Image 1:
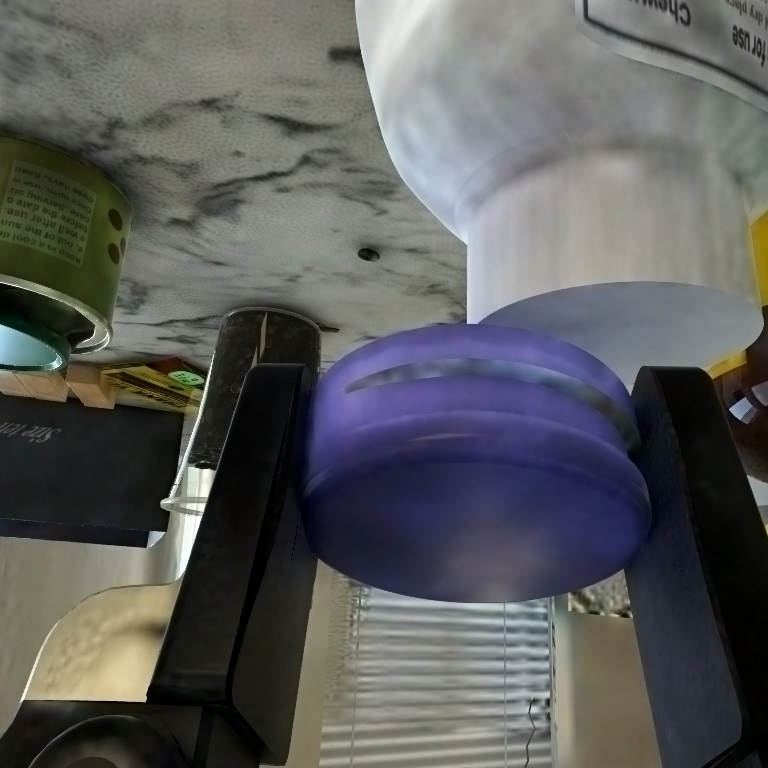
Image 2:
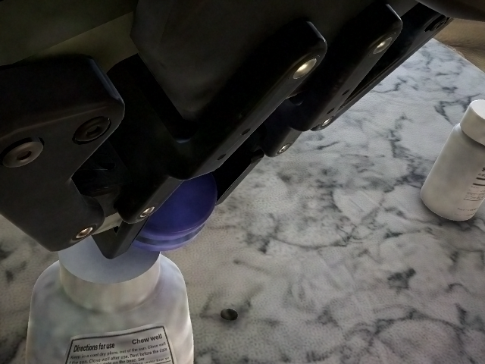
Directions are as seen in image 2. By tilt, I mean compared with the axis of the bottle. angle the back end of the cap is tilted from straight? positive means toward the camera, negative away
+16°

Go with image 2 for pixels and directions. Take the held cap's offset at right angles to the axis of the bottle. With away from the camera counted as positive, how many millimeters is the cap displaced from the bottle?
9.7 mm

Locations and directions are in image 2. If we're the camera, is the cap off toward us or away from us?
away from us

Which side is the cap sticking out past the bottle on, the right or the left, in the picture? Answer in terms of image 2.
right

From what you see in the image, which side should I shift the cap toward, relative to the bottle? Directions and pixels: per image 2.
The left

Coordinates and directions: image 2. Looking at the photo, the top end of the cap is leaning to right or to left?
right

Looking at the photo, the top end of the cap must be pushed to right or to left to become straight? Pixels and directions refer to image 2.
left

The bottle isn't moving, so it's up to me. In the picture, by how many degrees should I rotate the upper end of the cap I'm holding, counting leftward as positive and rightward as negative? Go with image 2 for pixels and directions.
10°
